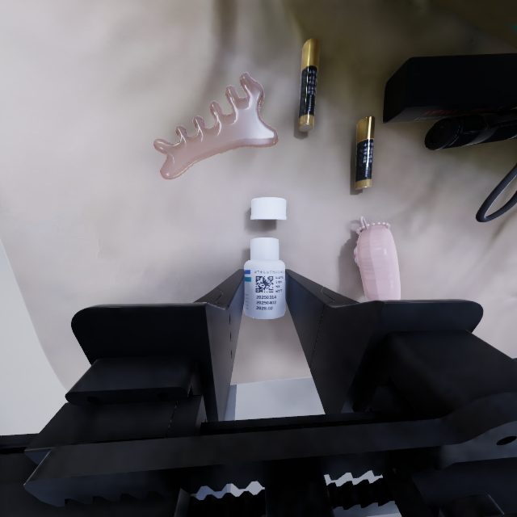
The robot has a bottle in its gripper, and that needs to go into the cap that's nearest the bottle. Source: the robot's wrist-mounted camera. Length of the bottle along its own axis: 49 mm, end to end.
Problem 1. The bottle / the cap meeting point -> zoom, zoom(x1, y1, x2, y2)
zoom(190, 160, 350, 320)
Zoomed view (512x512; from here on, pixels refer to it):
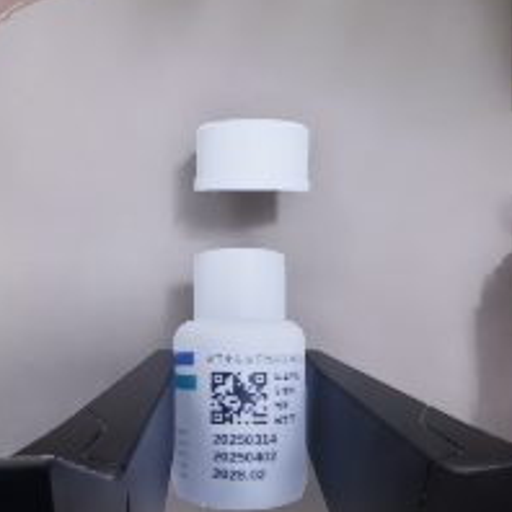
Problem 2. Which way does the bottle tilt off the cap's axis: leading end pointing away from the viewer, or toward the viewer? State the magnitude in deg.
away, 17°
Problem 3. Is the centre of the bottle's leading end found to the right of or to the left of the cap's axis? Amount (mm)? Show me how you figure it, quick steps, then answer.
Leading end at (239, 258), cap at (251, 190)
Gap along the axis ≈ 13.9 mm
Pushed straight in, it lands at (240, 189)
Its miss has a component of 10.6 px to the left
Scale that way ≈ 4.73 px/mm
Offset = 10.6 / 4.73 = 2.2 mm
Final answer: left, 2.2 mm
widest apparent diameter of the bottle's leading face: 90 px
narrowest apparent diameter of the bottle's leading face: 18 px
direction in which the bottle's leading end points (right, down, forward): [0.00, -1.00, 0.09]
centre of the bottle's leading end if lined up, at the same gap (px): (249, 254)
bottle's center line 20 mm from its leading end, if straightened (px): (237, 349)
